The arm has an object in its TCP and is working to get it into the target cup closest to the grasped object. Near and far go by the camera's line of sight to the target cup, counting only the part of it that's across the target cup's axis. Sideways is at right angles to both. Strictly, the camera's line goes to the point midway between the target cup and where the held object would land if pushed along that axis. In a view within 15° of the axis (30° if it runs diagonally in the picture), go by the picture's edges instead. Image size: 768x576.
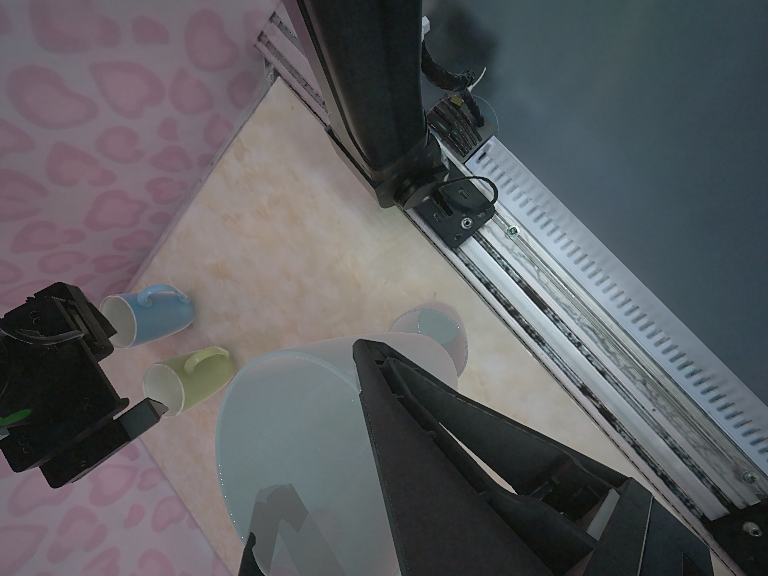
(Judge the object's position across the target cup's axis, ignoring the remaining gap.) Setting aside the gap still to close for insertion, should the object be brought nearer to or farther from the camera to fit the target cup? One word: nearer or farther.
farther
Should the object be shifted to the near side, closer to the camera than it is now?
No
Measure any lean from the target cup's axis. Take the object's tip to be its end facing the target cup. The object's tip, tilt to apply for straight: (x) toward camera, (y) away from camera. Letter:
x
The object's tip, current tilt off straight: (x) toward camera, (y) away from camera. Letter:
y
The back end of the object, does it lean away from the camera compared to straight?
No
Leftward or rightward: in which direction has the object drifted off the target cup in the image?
Rightward
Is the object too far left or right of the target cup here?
right
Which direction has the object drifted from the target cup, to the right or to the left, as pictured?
It has drifted to the right.
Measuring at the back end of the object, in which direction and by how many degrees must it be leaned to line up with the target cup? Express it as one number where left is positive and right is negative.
-10°
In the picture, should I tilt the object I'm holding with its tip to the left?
Yes
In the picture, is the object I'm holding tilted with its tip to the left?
No
